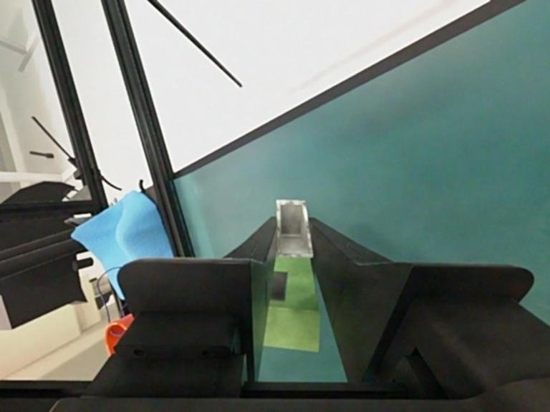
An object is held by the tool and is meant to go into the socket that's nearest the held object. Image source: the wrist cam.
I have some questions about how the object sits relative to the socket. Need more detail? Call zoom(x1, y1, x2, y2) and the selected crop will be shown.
zoom(200, 160, 410, 370)
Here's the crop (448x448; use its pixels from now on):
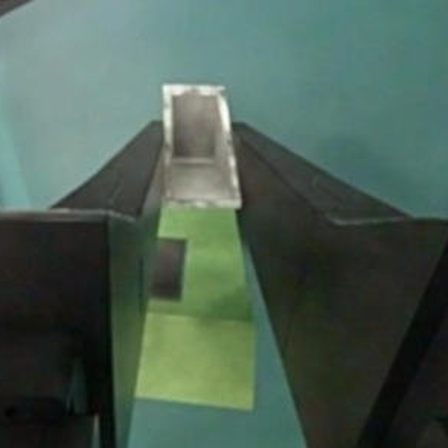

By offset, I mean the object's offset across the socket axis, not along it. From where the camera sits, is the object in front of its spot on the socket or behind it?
in front

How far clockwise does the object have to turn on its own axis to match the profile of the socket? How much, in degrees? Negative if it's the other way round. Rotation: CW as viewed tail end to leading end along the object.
8

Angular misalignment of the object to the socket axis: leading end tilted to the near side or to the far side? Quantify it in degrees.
1° to the far side

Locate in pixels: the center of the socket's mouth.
(151, 263)

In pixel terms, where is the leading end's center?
(196, 186)

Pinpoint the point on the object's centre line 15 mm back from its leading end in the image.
(197, 135)

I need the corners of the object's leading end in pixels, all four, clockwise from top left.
(162, 169), (218, 169), (240, 210), (165, 209)

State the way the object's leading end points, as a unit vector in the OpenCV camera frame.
[-0.01, 0.99, 0.13]

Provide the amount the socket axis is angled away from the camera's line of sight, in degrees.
60

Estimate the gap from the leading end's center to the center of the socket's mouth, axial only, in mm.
27.3

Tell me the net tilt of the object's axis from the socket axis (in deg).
1
